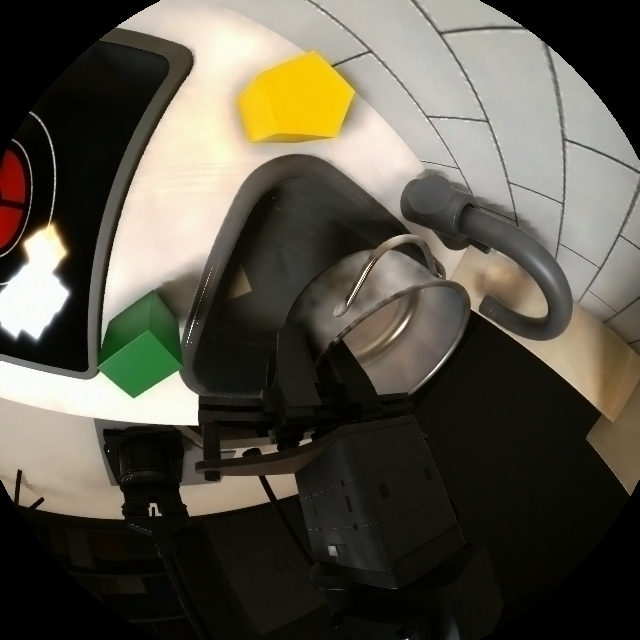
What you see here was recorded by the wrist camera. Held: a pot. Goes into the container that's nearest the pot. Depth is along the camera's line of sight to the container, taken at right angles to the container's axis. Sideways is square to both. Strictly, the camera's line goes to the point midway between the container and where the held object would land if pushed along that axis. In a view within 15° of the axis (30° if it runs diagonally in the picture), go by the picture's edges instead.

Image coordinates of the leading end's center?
(354, 314)

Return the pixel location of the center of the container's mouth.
(349, 324)

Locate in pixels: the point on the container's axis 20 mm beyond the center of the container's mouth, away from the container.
(364, 338)

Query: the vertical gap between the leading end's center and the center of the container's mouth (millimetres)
12.8

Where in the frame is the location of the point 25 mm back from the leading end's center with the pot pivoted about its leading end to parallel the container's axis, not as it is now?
(377, 334)

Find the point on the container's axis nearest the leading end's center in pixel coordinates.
(359, 333)

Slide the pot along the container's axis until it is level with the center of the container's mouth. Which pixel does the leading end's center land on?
(344, 306)

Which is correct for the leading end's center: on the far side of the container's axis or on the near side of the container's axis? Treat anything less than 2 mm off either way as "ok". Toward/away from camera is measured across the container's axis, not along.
Near side

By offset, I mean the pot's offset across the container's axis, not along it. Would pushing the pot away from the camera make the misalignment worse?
No

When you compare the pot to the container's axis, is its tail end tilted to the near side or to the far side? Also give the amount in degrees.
1° to the near side

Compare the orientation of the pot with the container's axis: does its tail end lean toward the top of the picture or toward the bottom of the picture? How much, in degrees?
8° down
